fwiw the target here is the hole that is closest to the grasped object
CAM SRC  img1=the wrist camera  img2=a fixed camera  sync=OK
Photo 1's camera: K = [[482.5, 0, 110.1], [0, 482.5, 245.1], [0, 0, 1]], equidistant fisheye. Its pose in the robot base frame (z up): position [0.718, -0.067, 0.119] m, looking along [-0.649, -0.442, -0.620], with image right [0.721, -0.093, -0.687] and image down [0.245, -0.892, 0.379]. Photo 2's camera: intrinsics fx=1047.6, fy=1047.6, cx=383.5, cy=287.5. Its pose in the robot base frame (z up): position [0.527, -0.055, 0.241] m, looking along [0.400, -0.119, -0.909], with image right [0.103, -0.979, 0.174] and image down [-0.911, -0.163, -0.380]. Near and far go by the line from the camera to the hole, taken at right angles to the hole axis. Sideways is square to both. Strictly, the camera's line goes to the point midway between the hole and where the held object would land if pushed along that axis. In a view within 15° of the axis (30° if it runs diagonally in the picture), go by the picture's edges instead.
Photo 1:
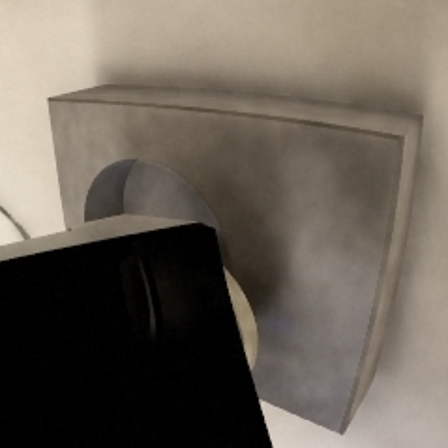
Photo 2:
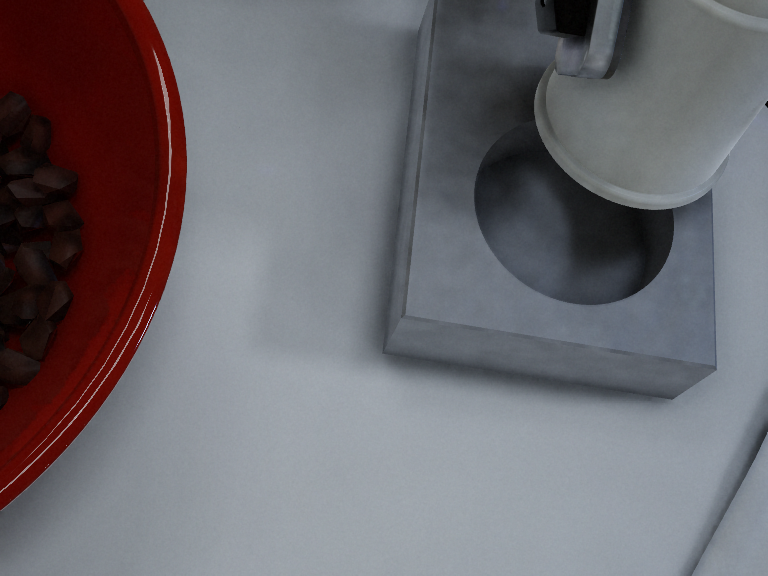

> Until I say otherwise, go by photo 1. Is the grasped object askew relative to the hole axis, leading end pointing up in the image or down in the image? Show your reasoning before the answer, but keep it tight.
Leading end at [165, 319]
10 mm back along its center line: [141, 343]
If it were straight, that would be at [136, 341]
The difference has a component of 3.9 px down in the image
At about 4.63 px/mm, that's 3.9 / 4.63 = 0.8 mm
Its rear end leans asin(0.8 / 10) = 5° that way, so its leading end points up in the image
=> up

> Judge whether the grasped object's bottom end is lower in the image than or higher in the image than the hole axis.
lower

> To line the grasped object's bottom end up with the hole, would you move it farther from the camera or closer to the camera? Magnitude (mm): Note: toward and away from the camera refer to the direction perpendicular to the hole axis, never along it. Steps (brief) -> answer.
Photo 1: leading end at [165, 319], hole at [149, 249]
Photo 2: leading end at [630, 126], hole at [575, 207]
Let g be the gap along the axis, d the offset away from photo 1's camera, and s the offset downward in photo 1
s ≈ 16.1 mm
In photo 1 it looks 5.1 mm out along the axis: 0.74 g + 0.67 d - 0.06 s = 5.1
In photo 2 it looks -1.2 mm across the axis (right is positive): 0.96 d + 0.29 s = -1.2
Solving: g = 13.7 mm, d = -6.1 mm
=> farther, 6.1 mm

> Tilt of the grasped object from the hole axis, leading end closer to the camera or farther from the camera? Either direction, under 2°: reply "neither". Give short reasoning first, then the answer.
Leading end at [165, 319]
10 mm back along its center line: [141, 343]
If it were straight, that would be at [136, 341]
The difference has a component of 2.3 px closer to the camera
At about 2.7 px/mm, that's 2.3 / 2.7 = 0.9 mm
Its rear end leans asin(0.9 / 10) = 5° that way, so its leading end points farther from the camera
=> farther
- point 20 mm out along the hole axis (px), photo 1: [94, 283]
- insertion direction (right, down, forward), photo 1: [0.69, -0.38, 0.62]
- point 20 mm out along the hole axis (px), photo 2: [607, 165]
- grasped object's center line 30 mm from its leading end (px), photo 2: [688, 33]
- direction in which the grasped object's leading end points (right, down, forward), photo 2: [-0.19, 0.49, 0.85]
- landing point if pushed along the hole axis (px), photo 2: [608, 155]
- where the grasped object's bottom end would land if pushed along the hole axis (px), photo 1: [199, 293]
